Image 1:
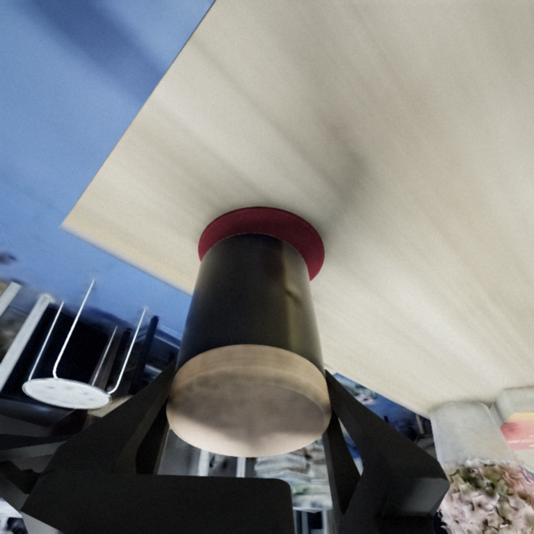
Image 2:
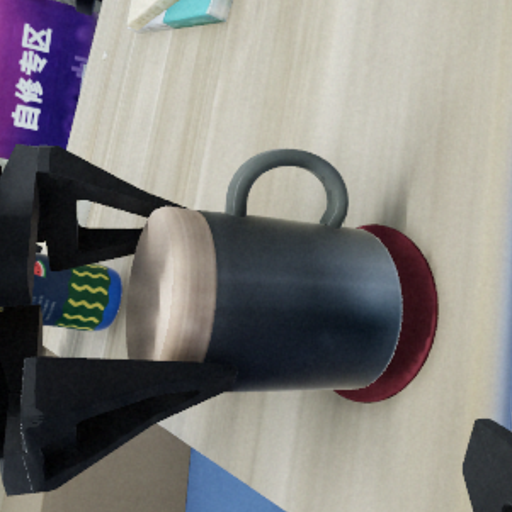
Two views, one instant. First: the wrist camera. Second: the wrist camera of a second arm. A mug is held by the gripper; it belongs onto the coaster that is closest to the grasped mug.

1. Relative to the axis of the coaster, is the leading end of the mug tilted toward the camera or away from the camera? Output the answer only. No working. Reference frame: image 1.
Away
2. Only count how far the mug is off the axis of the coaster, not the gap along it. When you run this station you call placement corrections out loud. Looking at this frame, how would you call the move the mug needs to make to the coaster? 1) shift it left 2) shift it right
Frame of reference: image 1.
2
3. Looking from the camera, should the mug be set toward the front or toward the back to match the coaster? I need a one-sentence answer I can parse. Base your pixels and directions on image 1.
It should be set toward the front.
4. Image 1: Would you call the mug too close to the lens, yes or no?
No
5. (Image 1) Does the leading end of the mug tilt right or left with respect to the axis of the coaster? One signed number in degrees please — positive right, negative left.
-1
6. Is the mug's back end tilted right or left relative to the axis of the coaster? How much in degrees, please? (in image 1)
Right, 1 deg
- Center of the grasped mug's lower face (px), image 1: (253, 279)
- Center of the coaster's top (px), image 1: (261, 258)
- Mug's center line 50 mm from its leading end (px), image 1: (252, 333)
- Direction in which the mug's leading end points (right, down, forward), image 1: [-0.01, -0.62, 0.79]
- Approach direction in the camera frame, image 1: [0.02, -0.75, 0.66]
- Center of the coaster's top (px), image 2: (359, 309)
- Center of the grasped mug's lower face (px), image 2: (350, 306)
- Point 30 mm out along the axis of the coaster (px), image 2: (318, 301)
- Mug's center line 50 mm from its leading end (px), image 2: (262, 301)
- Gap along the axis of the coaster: 1.52 cm
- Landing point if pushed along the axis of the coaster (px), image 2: (370, 310)
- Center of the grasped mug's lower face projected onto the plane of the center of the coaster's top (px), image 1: (254, 263)
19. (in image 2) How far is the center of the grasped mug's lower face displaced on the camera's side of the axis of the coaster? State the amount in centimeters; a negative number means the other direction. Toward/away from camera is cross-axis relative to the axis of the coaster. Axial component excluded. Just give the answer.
+0.76
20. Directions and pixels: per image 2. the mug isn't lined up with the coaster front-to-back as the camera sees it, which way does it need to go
back, away from the camera
